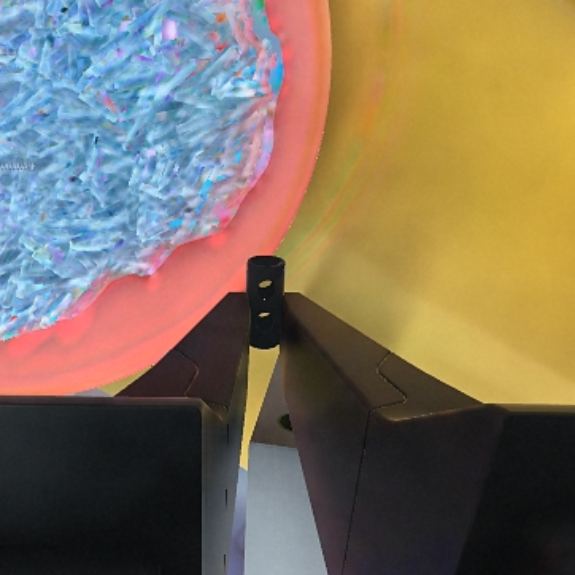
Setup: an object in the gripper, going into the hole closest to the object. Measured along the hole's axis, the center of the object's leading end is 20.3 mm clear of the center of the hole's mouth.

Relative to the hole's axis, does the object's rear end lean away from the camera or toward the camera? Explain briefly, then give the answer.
If it were straight, the object would be seen about 72° from end-on
It's seen about 62° from end-on
Its rear end leans 72 - 62 = 10° toward the camera, so its leading end points away from the camera
So: Toward
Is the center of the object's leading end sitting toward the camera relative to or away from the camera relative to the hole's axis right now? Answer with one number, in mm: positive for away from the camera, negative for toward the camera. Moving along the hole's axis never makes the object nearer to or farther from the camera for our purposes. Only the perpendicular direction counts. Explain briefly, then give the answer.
Leading end at (262, 341), hole at (300, 422)
Gap along the axis ≈ 20.3 mm
Pushed straight in, it lands at (259, 428)
Its miss has a component of 9.3 px toward the camera
Scale that way ≈ 2.07 px/mm
Offset = 9.3 / 2.07 = 4.5 mm
So: -4.5
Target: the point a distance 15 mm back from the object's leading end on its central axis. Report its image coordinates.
(265, 277)
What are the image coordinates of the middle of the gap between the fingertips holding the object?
(258, 315)
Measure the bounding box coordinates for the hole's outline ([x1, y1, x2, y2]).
[279, 413, 320, 432]
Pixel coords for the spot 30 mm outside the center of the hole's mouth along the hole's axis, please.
(307, 295)
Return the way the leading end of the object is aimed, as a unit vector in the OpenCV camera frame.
[0.00, 0.93, 0.36]
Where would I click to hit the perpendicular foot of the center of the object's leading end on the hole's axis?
(304, 338)
